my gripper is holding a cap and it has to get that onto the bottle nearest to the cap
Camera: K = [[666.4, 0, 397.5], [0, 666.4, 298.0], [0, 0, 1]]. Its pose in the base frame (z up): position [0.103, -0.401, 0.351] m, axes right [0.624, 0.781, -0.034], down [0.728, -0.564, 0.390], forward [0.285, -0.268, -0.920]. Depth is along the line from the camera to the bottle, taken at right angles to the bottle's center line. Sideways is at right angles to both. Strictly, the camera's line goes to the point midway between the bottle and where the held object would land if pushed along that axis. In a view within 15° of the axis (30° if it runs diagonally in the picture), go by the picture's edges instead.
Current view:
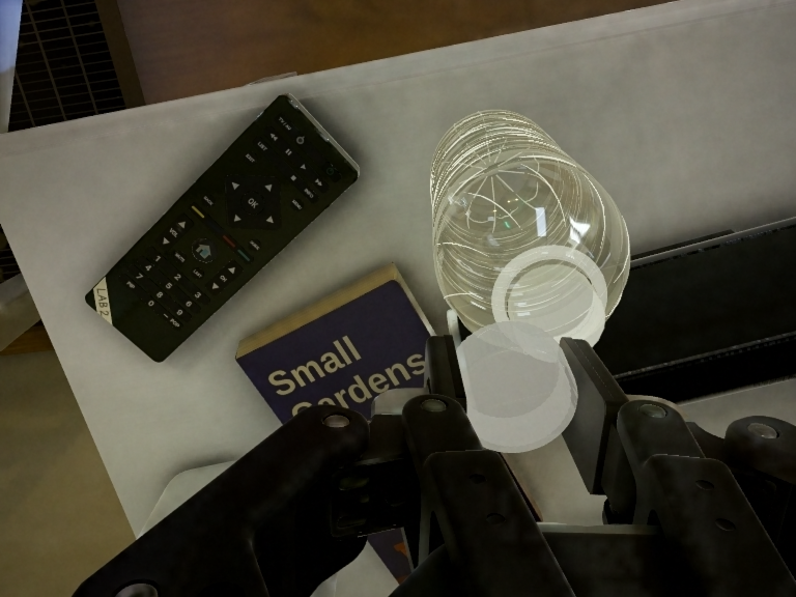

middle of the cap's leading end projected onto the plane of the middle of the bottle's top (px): (501, 348)
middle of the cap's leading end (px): (507, 373)

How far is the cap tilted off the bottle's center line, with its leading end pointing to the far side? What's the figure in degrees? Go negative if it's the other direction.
-1
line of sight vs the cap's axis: 31°
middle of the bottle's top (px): (558, 322)

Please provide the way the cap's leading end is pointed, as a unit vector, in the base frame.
[-0.03, -0.02, -1.00]

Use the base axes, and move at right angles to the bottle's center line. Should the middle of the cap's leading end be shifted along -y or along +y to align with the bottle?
+y

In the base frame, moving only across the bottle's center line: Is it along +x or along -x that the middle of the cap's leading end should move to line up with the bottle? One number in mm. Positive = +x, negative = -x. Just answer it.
2.8
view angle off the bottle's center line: 27°
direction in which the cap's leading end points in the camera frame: [0.00, -0.40, 0.92]
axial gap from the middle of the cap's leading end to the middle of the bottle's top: 13.6 mm

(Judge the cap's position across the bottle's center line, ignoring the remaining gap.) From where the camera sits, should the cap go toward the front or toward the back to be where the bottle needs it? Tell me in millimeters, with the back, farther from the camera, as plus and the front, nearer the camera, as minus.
-2.4 mm
